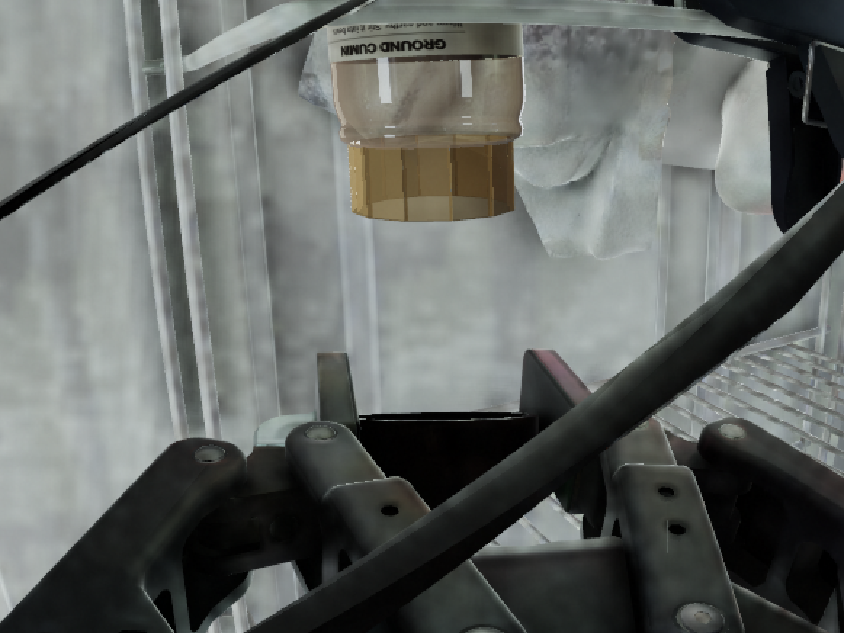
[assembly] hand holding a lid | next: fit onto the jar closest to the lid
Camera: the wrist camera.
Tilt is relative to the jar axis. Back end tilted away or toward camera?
toward
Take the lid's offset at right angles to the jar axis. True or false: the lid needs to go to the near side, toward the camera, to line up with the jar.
False
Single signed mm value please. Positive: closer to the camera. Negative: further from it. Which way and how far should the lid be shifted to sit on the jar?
-22
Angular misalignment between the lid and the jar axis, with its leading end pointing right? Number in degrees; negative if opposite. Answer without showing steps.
0
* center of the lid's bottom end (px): (439, 415)
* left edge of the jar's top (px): (353, 210)
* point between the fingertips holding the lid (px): (434, 387)
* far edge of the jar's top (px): (433, 196)
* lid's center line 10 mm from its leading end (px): (439, 460)
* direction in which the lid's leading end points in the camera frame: [0.00, -1.00, 0.08]
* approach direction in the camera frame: [-0.08, -0.95, -0.30]
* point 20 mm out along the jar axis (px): (436, 289)
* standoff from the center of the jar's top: 43 mm
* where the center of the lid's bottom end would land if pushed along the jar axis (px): (436, 224)
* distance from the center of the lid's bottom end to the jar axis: 22 mm
